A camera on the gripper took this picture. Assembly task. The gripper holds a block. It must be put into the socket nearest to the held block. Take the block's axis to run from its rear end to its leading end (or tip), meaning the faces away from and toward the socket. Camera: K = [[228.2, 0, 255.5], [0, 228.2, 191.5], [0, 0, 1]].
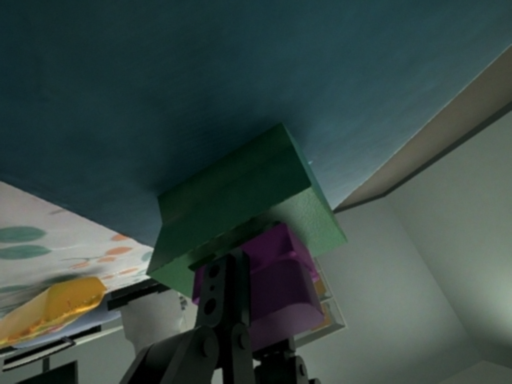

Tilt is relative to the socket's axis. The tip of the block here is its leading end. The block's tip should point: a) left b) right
b
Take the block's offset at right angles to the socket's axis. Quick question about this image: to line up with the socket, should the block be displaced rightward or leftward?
It should be displaced leftward.
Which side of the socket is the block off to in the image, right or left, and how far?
Right, 3.4 mm
